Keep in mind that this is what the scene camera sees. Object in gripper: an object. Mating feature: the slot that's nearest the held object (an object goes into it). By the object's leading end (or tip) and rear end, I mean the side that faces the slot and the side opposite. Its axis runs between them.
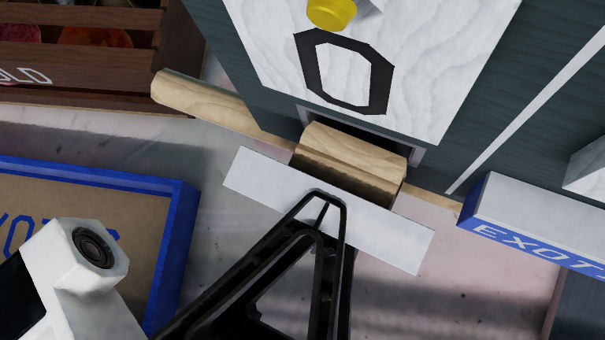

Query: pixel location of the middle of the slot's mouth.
(359, 137)
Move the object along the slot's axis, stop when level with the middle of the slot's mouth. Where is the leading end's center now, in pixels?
(363, 136)
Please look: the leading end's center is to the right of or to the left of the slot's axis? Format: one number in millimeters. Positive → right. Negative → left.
+1.4
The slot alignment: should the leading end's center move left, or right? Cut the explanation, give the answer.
left
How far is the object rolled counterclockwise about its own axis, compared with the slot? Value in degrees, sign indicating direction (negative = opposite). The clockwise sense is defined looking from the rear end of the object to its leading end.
+3
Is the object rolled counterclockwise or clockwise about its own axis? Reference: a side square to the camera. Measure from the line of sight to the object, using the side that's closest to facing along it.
counterclockwise
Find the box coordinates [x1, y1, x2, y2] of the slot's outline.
[306, 110, 414, 162]
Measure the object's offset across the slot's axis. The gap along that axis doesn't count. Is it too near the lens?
Yes
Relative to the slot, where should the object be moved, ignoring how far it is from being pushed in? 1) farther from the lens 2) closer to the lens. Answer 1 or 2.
1
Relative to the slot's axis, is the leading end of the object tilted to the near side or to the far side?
near side
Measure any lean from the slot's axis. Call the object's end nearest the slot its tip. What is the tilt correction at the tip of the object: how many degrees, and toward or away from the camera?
7° away from the camera
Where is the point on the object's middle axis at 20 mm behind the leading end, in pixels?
(339, 190)
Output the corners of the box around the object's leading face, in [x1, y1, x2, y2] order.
[312, 118, 408, 165]
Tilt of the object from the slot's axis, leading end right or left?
right
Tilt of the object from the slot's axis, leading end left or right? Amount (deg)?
3 degrees right
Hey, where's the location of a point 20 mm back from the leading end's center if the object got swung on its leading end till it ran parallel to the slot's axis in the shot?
(341, 191)
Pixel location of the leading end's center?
(360, 142)
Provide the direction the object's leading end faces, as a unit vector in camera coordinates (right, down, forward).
[0.42, -0.91, 0.05]
